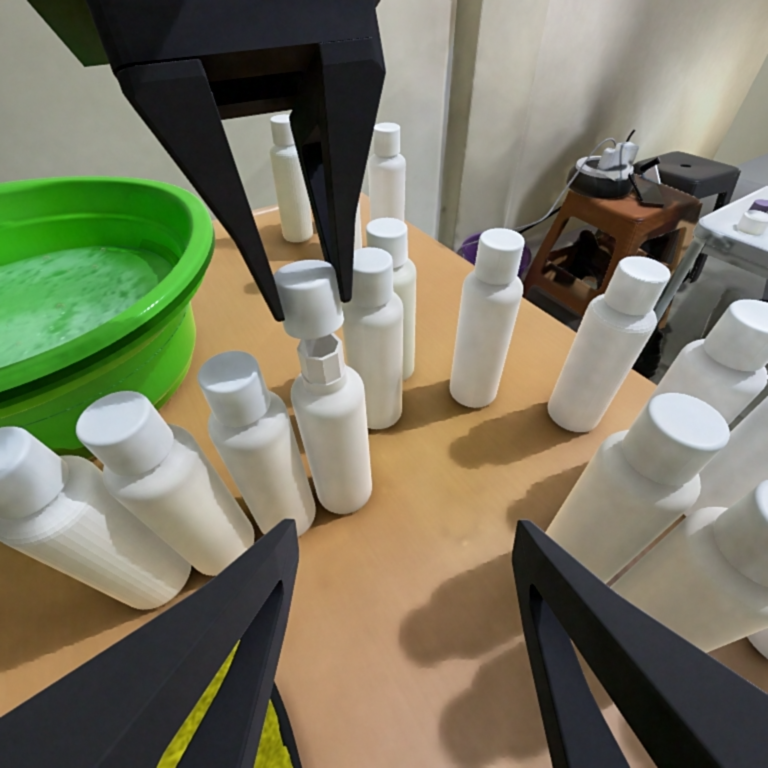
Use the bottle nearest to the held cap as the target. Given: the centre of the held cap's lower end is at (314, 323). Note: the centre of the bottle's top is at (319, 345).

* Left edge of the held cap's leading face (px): (284, 328)
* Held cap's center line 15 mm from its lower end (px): (307, 290)
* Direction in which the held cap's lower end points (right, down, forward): [0.08, 0.76, 0.64]
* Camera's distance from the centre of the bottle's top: 18.5 cm
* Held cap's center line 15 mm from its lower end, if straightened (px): (308, 293)
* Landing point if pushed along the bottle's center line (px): (318, 345)

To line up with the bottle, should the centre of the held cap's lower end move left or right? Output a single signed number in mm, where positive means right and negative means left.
0.6

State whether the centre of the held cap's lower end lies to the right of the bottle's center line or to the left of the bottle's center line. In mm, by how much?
0.6 mm left

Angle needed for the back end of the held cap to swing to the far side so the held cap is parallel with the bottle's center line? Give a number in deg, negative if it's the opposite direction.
-7

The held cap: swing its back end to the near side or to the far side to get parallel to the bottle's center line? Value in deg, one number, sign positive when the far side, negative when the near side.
-7
